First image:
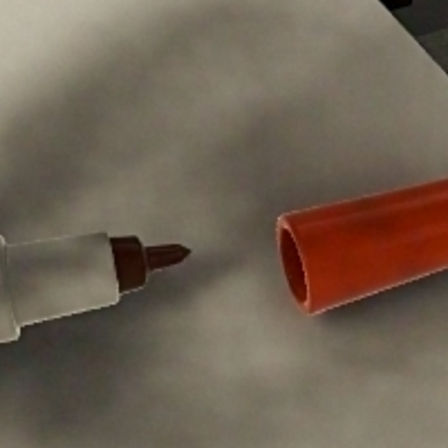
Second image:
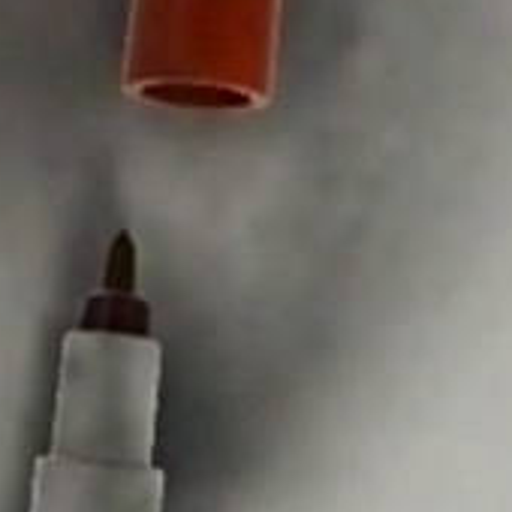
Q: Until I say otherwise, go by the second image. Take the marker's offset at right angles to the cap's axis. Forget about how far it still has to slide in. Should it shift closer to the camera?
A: No
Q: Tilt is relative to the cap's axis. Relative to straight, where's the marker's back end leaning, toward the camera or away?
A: It's leaning toward the camera.
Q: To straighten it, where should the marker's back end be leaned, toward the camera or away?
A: It should be leaned away from the camera.
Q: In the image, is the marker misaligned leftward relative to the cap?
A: Yes
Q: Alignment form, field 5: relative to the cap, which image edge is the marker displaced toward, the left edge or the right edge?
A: Left edge
